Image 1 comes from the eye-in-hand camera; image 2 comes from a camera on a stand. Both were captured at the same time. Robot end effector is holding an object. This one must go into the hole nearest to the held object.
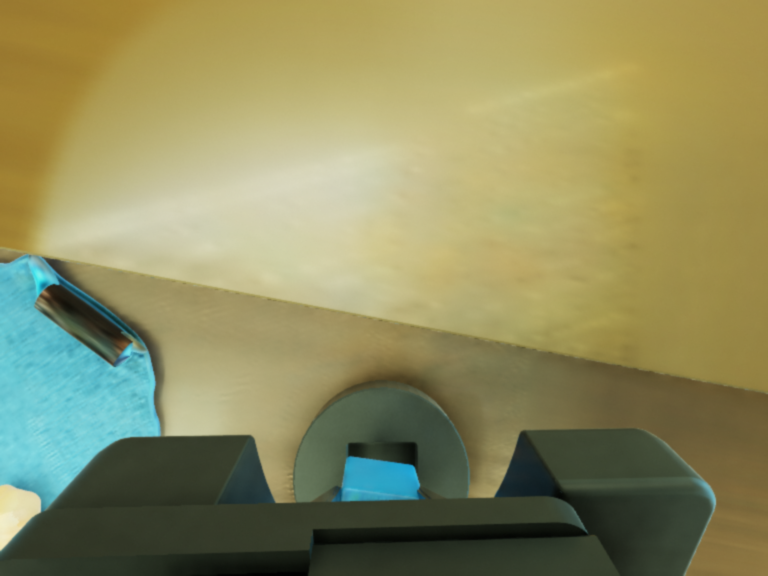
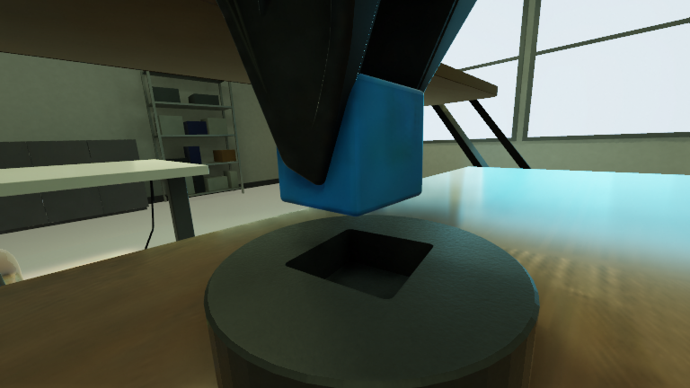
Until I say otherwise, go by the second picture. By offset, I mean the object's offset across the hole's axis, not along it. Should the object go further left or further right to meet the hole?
right
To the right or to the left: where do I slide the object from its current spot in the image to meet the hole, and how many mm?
To the right, 2.7 mm
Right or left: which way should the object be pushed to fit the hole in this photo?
It should be pushed to the right.
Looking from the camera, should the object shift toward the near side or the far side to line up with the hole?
Far side
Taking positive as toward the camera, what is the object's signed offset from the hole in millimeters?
+1.6 mm
